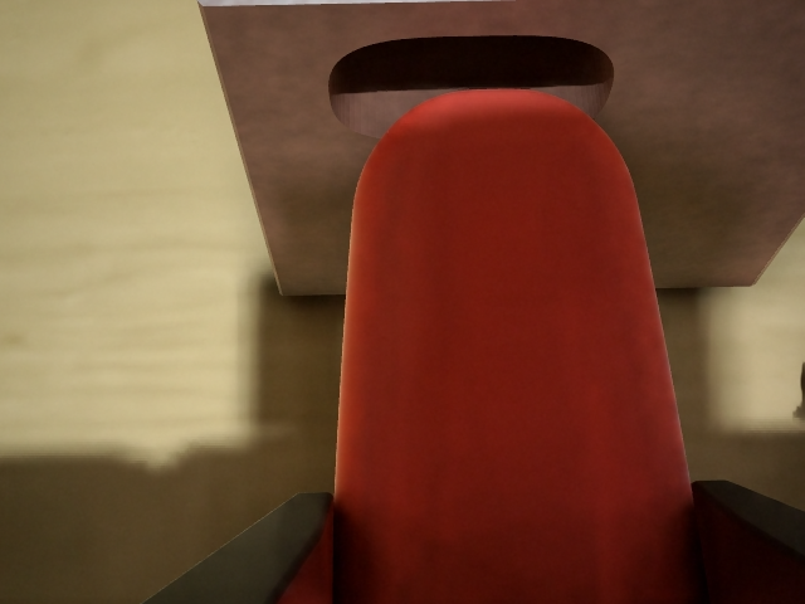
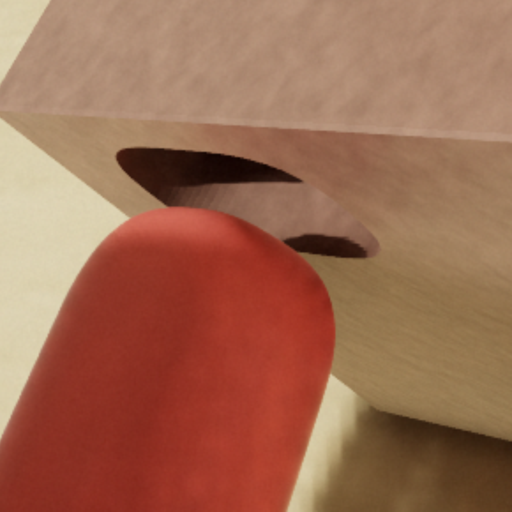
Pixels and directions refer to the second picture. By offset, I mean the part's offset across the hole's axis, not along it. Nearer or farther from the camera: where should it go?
farther
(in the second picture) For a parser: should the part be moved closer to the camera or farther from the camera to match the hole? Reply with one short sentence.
It should be moved farther from the camera.
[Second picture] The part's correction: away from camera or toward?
Away from the camera.
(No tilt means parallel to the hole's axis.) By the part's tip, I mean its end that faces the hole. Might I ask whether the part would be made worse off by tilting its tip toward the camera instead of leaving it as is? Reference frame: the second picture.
Yes
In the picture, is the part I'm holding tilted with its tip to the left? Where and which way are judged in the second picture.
Yes
